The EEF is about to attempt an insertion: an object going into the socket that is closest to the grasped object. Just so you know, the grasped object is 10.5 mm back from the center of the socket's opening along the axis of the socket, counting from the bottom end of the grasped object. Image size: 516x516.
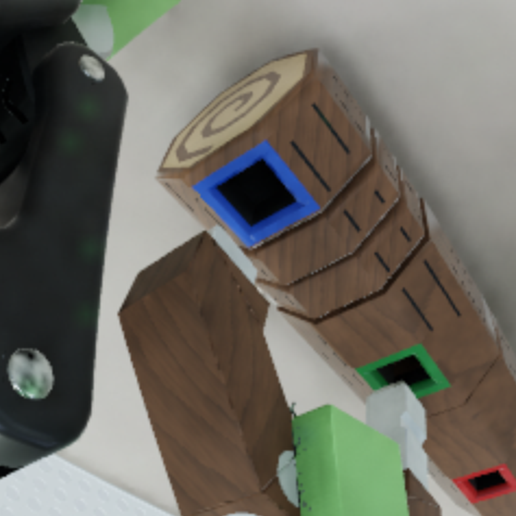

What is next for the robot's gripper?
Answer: Tilt the object's rear end 5 degrees away from the viewer, pivoting on its leading end. Shift the object 3 mm to the right and 5 mm away from the viewer. Then push it straight in.
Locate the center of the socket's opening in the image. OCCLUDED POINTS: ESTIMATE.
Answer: (404, 377)
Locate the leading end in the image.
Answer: (395, 394)
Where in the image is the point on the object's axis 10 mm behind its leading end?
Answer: (395, 422)
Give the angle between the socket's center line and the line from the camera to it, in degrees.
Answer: 49 degrees
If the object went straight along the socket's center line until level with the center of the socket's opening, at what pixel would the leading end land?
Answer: (394, 366)
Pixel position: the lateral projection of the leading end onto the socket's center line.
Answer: (406, 405)
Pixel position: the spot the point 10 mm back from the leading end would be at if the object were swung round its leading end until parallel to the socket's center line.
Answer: (397, 424)
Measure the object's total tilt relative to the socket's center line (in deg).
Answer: 5 degrees
